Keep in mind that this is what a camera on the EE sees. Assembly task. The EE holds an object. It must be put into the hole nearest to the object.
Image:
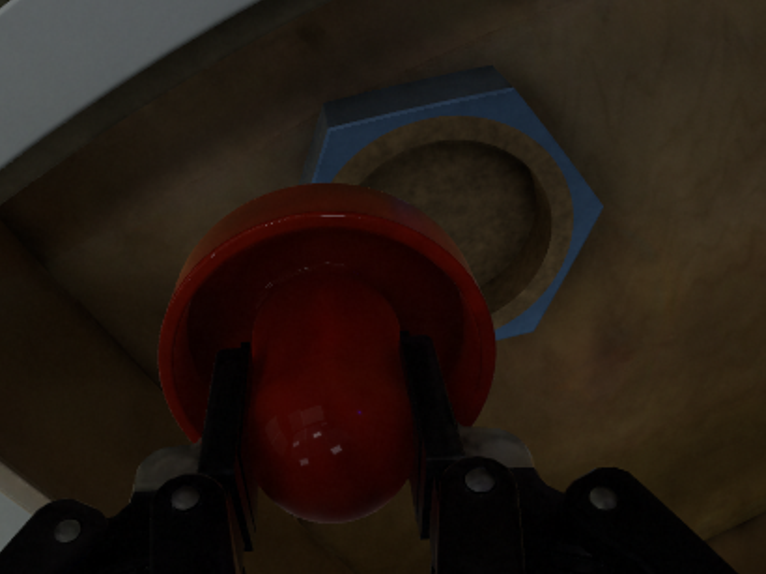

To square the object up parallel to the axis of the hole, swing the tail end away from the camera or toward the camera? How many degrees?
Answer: 10° away
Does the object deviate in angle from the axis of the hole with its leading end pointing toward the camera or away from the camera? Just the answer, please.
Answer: away
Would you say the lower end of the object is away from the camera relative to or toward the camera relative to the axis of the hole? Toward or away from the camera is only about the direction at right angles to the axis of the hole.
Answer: toward
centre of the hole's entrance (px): x=446, y=242
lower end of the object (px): x=325, y=329
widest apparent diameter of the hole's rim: 221 px
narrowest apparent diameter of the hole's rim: 183 px
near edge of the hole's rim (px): x=425, y=143
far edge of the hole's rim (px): x=462, y=325
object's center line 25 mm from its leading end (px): x=328, y=389
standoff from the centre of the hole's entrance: 62.4 mm
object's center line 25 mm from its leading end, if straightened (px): x=333, y=404
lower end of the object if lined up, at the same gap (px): x=495, y=368
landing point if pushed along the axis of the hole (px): x=312, y=204
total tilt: 10°
